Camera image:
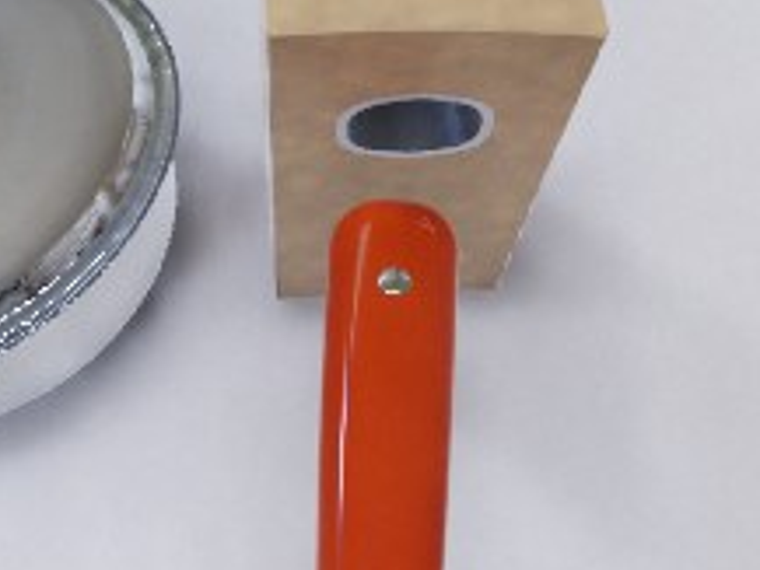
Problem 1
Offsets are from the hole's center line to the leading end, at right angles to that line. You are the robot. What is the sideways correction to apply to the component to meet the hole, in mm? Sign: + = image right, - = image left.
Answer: +4.2 mm
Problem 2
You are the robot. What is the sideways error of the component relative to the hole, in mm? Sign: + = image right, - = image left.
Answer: -4.2 mm
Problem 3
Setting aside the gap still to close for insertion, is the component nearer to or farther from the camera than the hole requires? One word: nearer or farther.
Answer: farther
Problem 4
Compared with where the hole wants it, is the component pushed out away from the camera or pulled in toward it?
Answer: Pushed out
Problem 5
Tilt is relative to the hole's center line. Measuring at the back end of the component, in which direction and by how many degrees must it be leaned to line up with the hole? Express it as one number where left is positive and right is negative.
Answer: -7°
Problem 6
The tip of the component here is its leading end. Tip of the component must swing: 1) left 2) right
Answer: 1
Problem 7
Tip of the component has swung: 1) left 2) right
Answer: 2
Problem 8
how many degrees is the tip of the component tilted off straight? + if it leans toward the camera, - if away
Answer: -11°
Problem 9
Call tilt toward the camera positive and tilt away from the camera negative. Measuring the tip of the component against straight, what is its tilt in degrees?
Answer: -11°
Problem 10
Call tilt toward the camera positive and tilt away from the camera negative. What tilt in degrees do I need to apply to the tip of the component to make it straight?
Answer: +11°
